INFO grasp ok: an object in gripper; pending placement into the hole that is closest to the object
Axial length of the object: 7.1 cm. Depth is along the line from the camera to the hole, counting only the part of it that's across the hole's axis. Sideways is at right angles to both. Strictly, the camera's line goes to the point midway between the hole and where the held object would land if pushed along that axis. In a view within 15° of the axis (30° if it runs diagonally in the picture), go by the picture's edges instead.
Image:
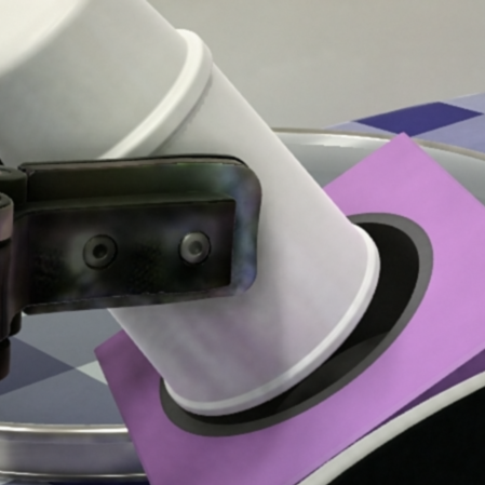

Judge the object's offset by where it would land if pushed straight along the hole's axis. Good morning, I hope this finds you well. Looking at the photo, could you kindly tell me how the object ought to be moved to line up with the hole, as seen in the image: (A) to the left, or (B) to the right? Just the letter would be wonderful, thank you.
B

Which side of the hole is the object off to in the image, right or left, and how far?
Left, 2.8 mm

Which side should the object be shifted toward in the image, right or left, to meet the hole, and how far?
Right, 2.8 mm

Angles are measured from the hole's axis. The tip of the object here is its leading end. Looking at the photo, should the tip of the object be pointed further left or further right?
It should be pointed further left.

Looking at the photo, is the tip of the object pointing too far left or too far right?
It's pointing too far right.

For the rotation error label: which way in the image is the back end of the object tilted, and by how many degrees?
Left, 3°

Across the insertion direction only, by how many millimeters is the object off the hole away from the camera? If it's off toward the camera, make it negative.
-0.9 mm
